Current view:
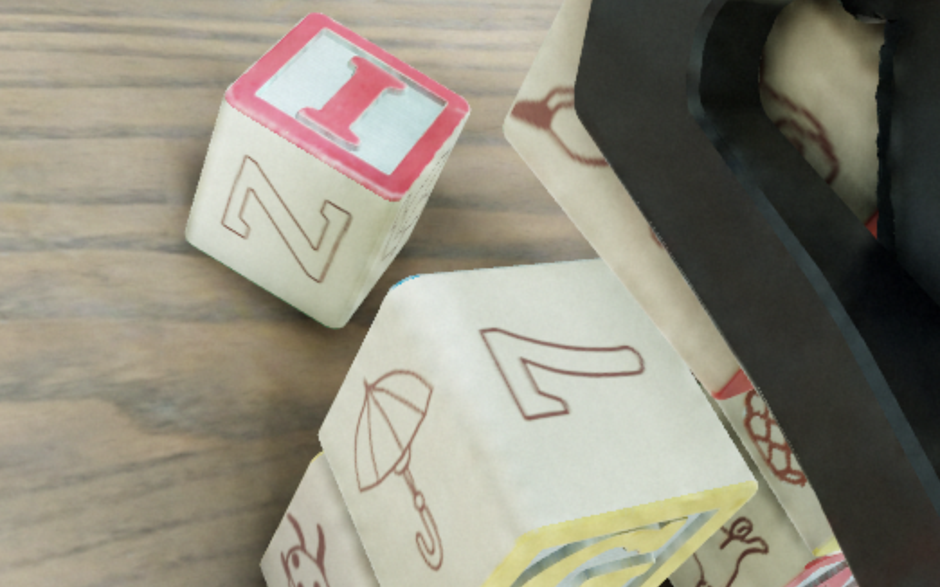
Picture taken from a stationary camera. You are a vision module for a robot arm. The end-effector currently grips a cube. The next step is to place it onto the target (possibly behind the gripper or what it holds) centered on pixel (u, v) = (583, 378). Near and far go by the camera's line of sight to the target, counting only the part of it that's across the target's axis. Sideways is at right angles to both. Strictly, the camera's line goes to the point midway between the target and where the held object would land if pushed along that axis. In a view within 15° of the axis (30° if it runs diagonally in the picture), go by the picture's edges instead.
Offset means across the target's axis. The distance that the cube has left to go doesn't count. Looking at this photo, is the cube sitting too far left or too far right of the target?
It's sitting too far right.
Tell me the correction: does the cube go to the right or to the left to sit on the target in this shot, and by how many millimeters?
To the left, 2 millimeters
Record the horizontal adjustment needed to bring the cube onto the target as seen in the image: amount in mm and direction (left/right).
2 mm left
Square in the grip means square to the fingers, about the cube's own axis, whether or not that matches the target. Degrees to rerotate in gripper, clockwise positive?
+8°
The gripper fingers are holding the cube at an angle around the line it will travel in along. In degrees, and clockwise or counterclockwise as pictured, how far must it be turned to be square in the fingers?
8 degrees, clockwise
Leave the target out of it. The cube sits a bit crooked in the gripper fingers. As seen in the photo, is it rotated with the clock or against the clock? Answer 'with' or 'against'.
against
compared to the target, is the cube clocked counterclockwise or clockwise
counterclockwise
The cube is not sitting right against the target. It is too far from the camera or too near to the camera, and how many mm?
Too far from the camera, by 2 mm.
